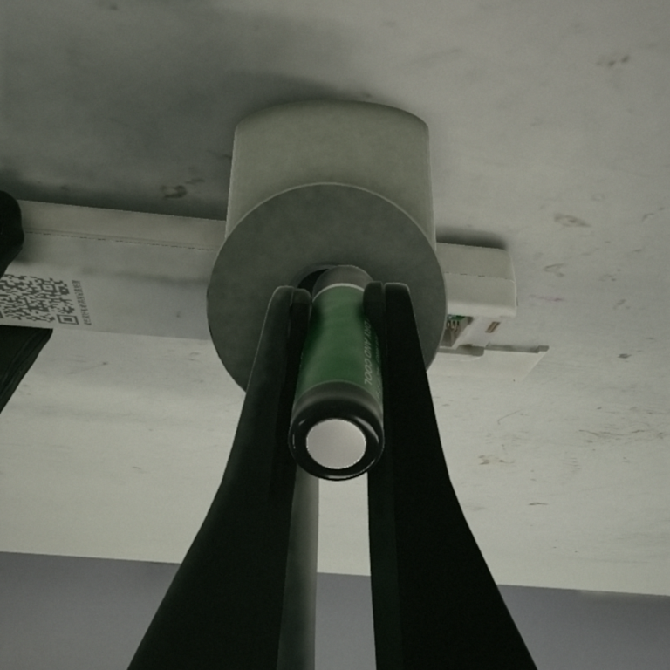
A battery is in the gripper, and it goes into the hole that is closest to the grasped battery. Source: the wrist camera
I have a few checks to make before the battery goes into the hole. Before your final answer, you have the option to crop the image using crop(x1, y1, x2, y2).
crop(210, 120, 520, 430)
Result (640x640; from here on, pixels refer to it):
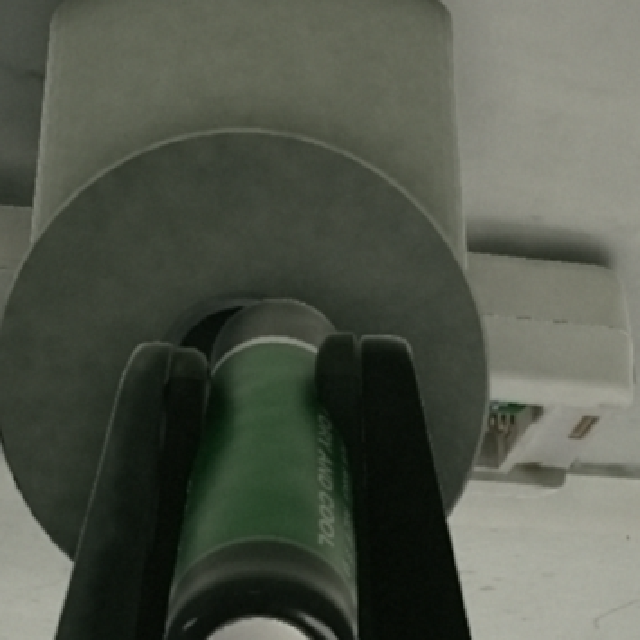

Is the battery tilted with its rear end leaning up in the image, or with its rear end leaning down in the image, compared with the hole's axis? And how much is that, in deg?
down, 23°

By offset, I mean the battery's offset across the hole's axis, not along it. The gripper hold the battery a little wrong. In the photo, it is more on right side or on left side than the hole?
Right side

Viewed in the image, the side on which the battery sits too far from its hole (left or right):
Right

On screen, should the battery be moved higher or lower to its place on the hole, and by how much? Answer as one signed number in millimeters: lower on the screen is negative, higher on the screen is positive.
-1.8 mm

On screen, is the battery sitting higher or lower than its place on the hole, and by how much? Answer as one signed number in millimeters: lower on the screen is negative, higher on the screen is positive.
+1.8 mm

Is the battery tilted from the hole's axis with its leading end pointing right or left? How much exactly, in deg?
right, 1°

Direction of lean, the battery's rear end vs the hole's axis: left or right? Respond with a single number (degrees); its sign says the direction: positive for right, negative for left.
-1
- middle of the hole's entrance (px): x=240, y=379
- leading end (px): x=279, y=353
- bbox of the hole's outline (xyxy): [160, 299, 320, 459]
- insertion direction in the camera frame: [0.02, -0.03, 1.00]
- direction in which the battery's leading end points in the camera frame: [0.03, -0.42, 0.91]

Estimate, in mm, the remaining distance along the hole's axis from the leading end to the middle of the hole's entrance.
Can't tell exactly from nearly end-on: roughly 14 to 29 mm. A look from the side would help.
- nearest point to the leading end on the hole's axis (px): x=232, y=377
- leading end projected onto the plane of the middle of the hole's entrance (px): x=280, y=358
